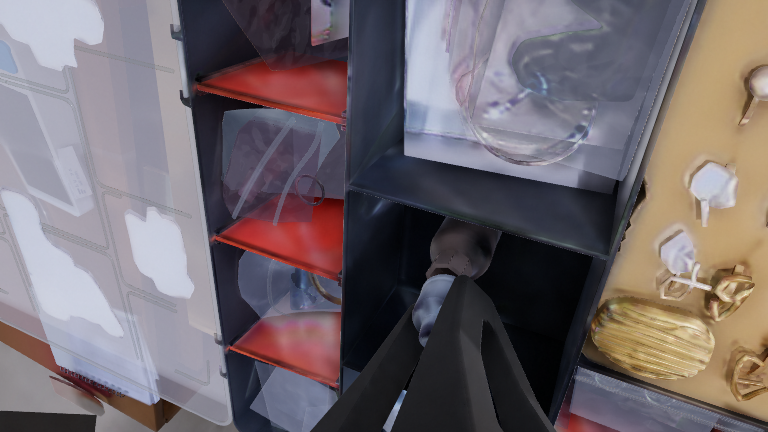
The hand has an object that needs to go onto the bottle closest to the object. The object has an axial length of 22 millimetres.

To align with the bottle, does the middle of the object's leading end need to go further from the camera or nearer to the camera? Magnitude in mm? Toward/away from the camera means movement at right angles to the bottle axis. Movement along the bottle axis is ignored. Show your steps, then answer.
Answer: Leading end at [448, 297], bottle at [445, 280]
Gap along the axis ≈ 4.2 mm
Pushed straight on, it lands at [453, 289]
Its miss has a component of 4.3 px further from the camera
Scale that way ≈ 2.49 px/mm
Offset = 4.3 / 2.49 = 1.7 mm
Answer: nearer, 1.7 mm

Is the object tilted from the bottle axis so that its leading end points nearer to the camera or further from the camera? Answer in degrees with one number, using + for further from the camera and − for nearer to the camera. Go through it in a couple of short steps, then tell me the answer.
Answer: If it were straight, the object would be seen about 41° from end-on
It's seen about 36° from end-on
Its rear end leans 41 - 36 = 5° nearer to the camera, so its leading end points further from the camera
Answer: 5

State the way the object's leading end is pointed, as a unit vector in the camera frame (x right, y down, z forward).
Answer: [0.35, -0.41, 0.84]
